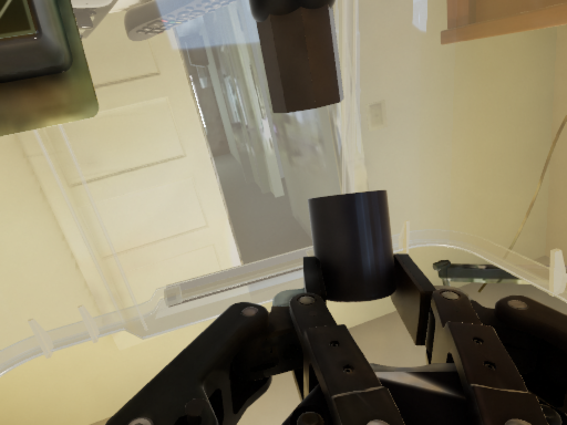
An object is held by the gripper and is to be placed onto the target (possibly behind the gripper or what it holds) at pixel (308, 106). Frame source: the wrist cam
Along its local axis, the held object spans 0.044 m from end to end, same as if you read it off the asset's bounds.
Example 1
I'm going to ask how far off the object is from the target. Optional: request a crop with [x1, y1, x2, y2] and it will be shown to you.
[150, 10, 490, 350]
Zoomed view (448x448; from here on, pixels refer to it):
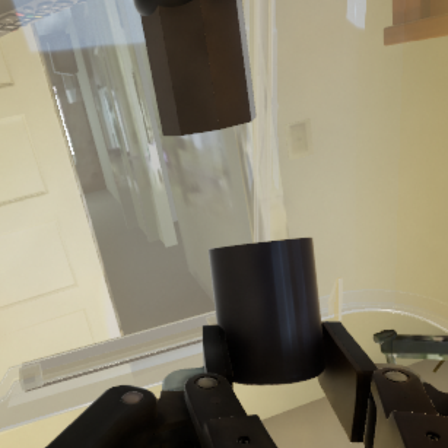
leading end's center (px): [259, 243]
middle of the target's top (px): [210, 126]
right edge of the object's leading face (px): [312, 237]
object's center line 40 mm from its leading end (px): [272, 362]
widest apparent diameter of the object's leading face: 105 px
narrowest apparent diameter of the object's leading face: 2 px
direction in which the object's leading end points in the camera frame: [-0.11, -0.99, -0.01]
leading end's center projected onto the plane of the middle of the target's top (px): [242, 119]
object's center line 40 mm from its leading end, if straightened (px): [273, 346]

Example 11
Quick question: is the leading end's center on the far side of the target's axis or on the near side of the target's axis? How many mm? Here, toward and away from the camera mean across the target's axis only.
Unclear from this view: probably between 2.0 mm to the near side and 16.0 mm to the far side. A closer look or another angle would help.

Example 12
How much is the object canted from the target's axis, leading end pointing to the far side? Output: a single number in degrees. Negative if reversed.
20

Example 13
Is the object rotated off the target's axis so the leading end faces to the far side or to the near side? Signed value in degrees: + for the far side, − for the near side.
20

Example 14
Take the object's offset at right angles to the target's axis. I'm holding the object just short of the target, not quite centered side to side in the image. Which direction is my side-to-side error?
Rightward.

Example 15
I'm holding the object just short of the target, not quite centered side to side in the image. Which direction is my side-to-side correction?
Leftward.

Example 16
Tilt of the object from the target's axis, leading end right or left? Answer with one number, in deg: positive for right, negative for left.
2

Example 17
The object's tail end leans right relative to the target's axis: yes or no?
no
